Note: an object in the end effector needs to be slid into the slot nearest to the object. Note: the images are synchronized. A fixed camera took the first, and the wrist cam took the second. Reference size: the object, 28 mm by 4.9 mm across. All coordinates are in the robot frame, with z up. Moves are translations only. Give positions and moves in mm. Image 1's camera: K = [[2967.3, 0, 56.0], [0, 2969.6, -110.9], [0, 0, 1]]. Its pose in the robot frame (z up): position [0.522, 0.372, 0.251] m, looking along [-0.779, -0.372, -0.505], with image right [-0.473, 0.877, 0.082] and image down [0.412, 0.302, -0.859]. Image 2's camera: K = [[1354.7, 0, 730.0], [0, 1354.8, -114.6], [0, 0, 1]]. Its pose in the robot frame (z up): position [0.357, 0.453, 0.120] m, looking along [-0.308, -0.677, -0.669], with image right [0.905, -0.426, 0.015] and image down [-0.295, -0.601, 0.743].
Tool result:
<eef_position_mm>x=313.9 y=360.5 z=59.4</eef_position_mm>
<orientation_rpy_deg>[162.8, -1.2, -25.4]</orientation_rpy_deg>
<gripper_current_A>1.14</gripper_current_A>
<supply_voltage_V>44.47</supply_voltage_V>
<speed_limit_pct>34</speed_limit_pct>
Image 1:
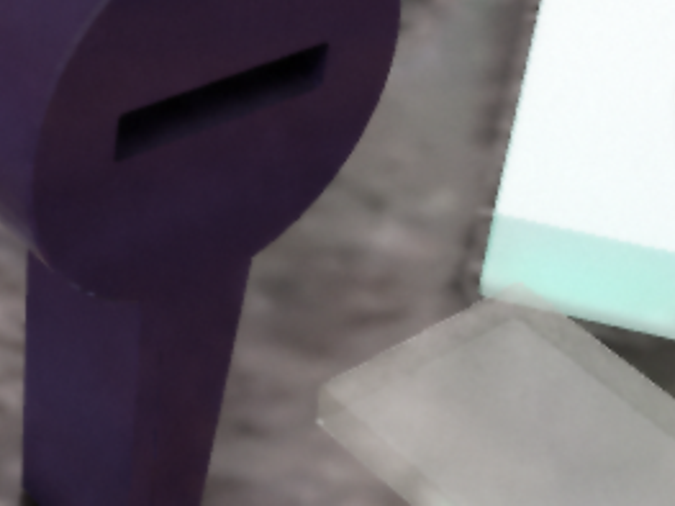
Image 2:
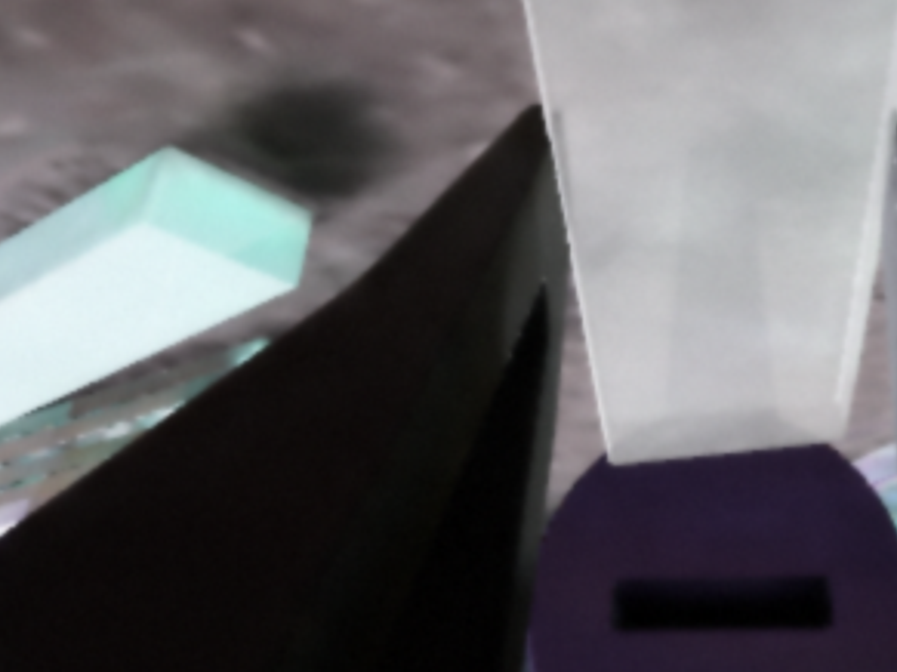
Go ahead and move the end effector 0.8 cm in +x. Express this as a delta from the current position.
x=8.0 y=0.0 z=0.0
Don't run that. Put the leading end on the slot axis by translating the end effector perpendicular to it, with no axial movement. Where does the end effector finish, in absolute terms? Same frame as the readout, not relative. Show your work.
Now at x=313.9 y=360.5 z=59.4
Move by x=-0.4 y=0.2 z=9.8
x: 313.9 - 0.4 = 313.5
y: 360.5 + 0.2 = 360.7
z: 59.4 + 9.8 = 69.2
=> x=313.5 y=360.7 z=69.2
